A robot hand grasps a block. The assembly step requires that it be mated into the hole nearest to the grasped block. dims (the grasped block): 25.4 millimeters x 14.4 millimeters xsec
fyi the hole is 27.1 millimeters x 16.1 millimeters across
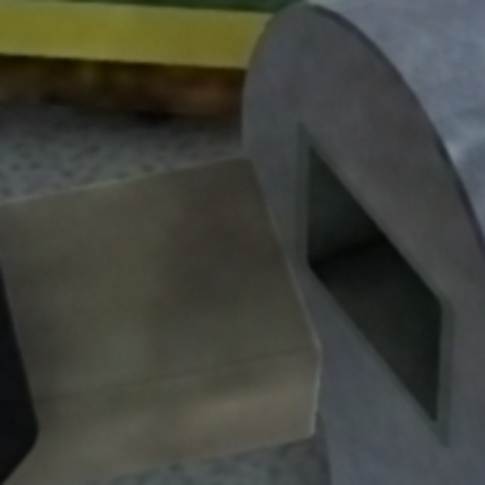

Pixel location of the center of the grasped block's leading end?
[283, 295]
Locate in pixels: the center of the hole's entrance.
[372, 283]
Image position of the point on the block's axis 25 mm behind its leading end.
[35, 343]
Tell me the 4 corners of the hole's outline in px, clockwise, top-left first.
[308, 142], [442, 303], [436, 426], [306, 264]
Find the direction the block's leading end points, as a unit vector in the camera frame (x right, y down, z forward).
[0.96, -0.19, 0.20]
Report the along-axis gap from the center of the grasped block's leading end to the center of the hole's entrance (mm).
10 mm
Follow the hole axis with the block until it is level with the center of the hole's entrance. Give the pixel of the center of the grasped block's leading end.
[370, 265]
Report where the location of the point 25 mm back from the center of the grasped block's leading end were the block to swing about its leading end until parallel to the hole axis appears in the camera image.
[53, 373]
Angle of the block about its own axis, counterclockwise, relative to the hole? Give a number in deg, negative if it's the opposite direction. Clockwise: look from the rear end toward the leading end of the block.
-11
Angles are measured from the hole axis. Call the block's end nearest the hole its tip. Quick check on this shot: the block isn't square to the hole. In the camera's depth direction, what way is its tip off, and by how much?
Toward the camera, 9°
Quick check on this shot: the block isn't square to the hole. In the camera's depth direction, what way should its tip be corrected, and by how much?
Away from the camera, 9°
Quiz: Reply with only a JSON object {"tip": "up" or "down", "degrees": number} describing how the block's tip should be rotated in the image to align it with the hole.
{"tip": "up", "degrees": 8}
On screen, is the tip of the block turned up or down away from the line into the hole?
down
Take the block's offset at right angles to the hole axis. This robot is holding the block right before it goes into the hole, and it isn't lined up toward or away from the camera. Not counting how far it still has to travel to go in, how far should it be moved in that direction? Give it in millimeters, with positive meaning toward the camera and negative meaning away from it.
-1 mm
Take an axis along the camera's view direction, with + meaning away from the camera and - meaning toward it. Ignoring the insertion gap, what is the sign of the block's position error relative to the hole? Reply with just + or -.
-
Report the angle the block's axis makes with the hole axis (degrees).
11°
